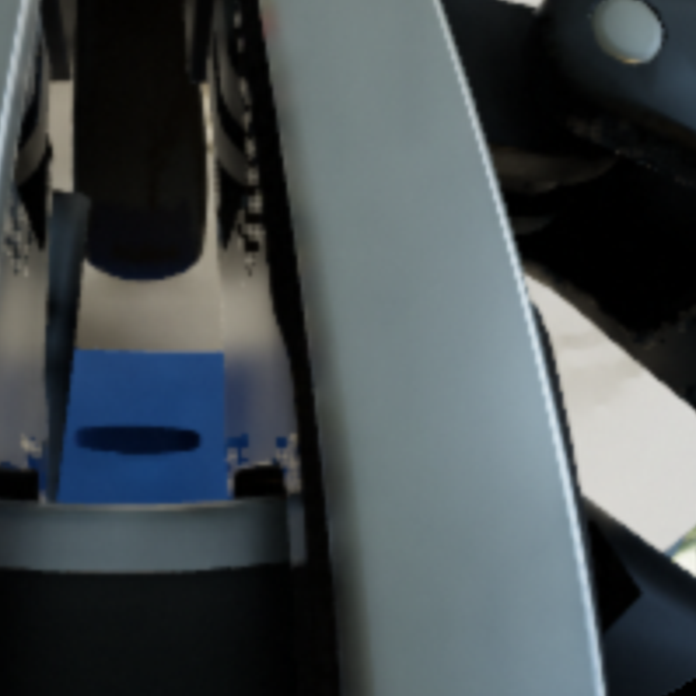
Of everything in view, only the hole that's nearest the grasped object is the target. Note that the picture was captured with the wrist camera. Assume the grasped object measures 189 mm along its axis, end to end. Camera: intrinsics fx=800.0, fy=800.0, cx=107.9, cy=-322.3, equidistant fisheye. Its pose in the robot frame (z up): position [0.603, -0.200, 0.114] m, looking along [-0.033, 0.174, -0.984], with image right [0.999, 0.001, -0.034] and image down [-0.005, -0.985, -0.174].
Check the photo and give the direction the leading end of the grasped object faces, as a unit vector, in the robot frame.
[0.01, -0.89, -0.45]

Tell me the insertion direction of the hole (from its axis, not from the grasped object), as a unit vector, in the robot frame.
[0.00, -0.90, -0.44]

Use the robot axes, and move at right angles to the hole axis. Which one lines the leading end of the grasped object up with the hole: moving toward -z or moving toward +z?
+z

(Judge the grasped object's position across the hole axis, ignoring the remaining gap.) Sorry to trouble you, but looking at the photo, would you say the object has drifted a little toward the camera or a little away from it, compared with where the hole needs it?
away

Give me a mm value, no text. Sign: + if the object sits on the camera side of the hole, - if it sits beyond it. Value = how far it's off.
-21.4

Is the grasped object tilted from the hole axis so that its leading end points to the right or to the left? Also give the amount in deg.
right, 1°

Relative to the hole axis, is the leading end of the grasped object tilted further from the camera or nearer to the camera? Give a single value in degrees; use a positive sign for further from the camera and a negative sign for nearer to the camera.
+1
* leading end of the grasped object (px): (141, 276)
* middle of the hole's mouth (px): (136, 439)
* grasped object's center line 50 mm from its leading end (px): (140, 82)
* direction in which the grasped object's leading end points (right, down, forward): [0.03, 0.96, 0.29]
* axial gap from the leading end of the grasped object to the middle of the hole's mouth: 27.1 mm
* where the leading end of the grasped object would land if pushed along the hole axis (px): (139, 343)
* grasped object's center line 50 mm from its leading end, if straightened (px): (146, 78)
